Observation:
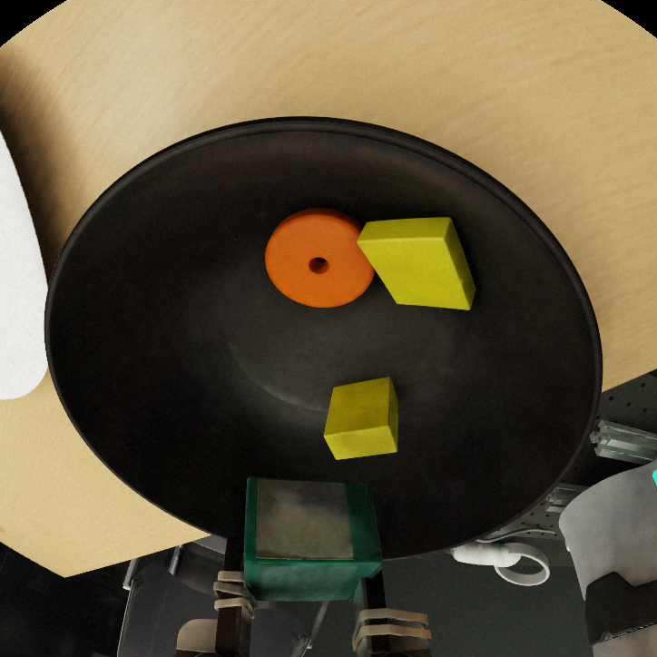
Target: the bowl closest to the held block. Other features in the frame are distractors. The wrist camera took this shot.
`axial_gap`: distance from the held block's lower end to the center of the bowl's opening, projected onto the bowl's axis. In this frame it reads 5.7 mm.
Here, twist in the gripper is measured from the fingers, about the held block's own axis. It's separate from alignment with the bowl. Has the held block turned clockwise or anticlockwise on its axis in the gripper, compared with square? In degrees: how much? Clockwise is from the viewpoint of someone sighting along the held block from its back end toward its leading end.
8° clockwise
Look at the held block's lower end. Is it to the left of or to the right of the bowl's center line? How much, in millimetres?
3 mm right
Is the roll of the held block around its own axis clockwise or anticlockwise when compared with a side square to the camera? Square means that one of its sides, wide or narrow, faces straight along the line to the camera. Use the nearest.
clockwise
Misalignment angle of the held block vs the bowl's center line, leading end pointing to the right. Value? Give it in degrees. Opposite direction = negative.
-10
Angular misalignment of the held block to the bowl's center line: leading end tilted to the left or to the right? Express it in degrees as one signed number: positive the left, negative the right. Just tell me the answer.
10
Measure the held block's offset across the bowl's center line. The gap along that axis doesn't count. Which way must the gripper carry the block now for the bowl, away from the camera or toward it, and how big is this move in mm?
Toward the camera, 24 mm.
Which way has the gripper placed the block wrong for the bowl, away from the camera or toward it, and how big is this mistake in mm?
Away from the camera, 24 mm.
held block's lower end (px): [301, 509]
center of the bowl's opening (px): [301, 454]
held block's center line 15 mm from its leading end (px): [303, 550]
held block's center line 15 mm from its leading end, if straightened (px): [295, 550]
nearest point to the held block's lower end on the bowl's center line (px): [298, 469]
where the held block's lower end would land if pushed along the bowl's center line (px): [304, 495]
